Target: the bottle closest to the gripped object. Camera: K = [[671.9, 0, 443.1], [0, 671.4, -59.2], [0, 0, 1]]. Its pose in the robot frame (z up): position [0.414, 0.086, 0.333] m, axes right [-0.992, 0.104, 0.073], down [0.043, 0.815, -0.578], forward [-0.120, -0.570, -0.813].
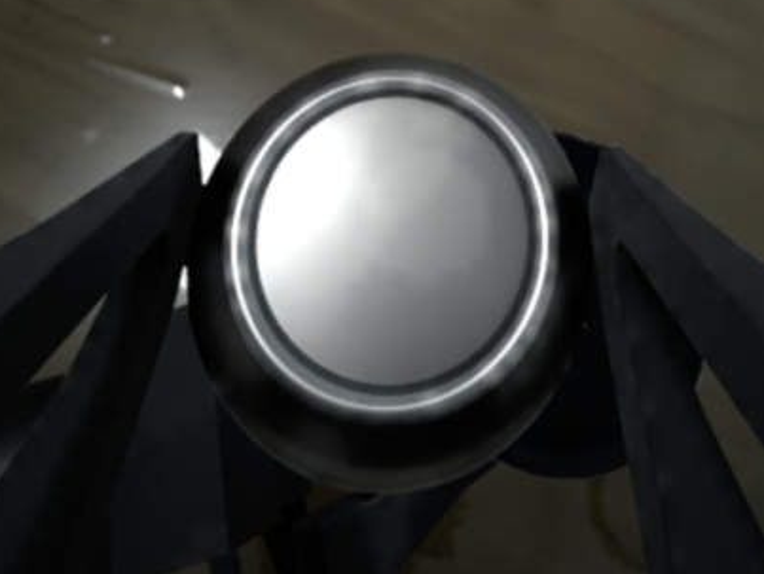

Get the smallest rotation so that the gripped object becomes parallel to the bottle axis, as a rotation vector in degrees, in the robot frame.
[-1, 0, 0]
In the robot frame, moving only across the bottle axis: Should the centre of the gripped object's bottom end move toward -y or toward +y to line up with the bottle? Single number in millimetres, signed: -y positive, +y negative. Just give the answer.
-5.6
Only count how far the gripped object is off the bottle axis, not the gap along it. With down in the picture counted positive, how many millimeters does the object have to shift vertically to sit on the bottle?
2.4 mm
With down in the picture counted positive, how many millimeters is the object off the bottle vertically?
-2.4 mm
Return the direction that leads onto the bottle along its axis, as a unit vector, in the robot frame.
[0.00, 0.00, -1.00]
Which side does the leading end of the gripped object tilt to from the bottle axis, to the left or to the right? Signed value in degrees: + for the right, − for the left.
0
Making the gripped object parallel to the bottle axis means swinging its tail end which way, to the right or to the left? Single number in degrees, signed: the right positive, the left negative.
0
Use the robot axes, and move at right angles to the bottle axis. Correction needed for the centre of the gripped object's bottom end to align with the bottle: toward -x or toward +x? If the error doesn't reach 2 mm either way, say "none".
-x
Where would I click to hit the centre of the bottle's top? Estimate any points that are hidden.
[554, 280]
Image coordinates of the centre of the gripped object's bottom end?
[393, 242]
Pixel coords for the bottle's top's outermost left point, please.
[396, 278]
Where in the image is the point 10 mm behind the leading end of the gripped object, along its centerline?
[394, 227]
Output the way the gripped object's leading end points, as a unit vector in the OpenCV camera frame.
[-0.06, 0.59, 0.81]
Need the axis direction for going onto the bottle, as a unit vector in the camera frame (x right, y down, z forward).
[-0.07, 0.58, 0.81]
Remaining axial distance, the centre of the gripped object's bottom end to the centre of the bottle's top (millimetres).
20.1 mm
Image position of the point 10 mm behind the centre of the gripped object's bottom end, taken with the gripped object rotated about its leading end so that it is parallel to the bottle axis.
[394, 228]
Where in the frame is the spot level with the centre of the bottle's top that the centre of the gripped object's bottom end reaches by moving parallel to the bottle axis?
[392, 264]
